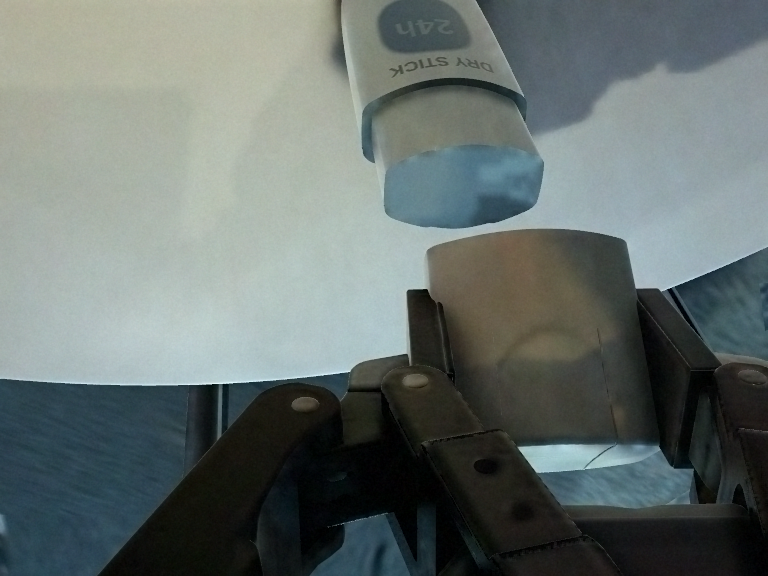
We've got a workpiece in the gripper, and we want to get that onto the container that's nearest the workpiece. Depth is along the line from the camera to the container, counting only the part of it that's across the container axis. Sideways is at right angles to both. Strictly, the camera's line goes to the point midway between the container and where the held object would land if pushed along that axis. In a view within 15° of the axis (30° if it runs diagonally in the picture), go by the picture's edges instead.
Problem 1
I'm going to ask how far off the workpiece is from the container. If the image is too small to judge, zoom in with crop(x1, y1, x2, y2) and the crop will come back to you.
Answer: crop(260, 116, 720, 576)
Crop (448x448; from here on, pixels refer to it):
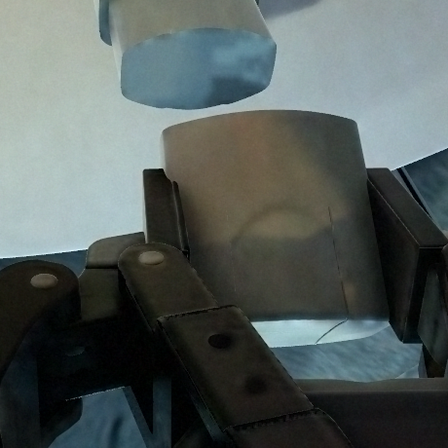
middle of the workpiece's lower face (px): (254, 139)
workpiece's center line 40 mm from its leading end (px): (274, 309)
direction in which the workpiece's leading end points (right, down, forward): [-0.03, -0.91, 0.41]
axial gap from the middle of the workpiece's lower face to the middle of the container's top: 23.7 mm
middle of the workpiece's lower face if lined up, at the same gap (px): (218, 132)
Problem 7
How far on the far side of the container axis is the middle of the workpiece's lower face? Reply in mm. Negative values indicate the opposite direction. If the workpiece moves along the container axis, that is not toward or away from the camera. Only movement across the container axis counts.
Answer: +6.2
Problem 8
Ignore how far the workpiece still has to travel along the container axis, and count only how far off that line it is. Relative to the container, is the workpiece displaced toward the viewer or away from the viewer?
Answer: Away from the viewer
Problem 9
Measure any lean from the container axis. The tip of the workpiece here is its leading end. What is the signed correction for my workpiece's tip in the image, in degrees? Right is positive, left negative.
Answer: -11.7°
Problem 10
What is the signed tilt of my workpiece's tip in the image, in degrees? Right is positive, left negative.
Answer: 11.7°
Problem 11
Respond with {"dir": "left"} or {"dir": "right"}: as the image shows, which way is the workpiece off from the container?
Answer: {"dir": "right"}
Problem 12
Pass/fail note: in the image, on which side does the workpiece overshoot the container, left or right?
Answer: Right
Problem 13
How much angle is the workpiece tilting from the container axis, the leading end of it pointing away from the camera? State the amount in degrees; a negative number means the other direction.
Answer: -19.1
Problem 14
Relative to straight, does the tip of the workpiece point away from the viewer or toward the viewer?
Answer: toward
